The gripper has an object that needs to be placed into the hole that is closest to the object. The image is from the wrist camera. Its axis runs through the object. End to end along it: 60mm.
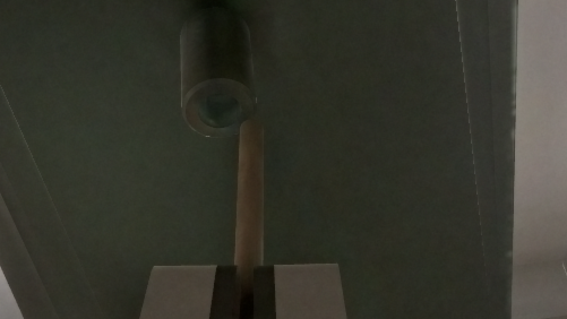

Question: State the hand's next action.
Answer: Swing the object's tail end 4° to the right and 7° further from the camera, pivoting on its leading end. Move the object 3.2 mm to the left and 1.0 mm nearer to the camera. Then guide it straight in.
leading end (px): (251, 128)
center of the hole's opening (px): (219, 111)
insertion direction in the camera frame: [-0.07, -0.66, 0.75]
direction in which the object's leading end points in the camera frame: [0.00, -0.57, 0.82]
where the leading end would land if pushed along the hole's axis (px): (250, 116)
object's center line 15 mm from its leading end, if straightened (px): (261, 227)
